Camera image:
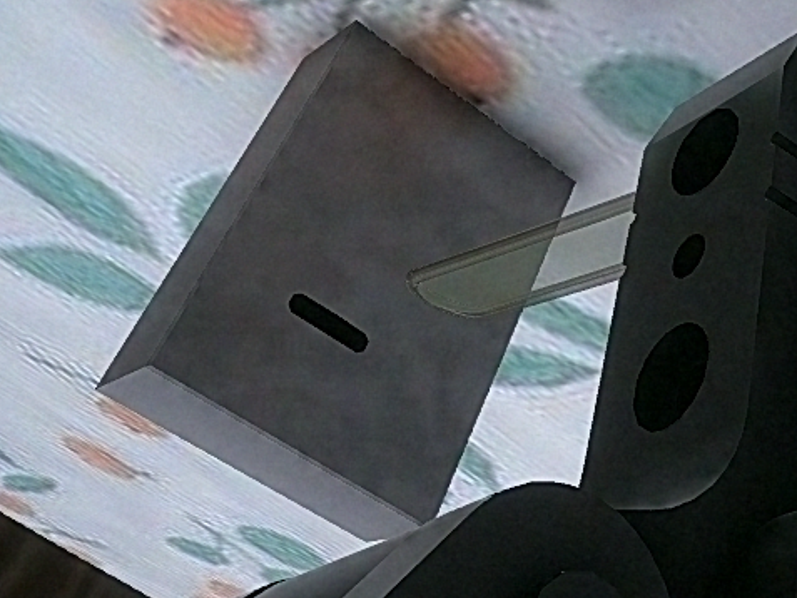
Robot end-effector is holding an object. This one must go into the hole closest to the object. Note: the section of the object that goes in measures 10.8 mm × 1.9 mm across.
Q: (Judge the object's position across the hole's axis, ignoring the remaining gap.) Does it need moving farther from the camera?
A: Yes.
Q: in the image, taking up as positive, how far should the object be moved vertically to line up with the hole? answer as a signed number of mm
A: +2.1 mm
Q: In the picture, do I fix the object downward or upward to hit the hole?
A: Fix it upward in the picture.
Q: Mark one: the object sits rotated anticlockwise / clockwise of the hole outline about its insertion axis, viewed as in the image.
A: anticlockwise
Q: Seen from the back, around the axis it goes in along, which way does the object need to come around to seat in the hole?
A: Clockwise
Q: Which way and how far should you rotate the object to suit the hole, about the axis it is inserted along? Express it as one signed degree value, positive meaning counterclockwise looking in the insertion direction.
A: -6°
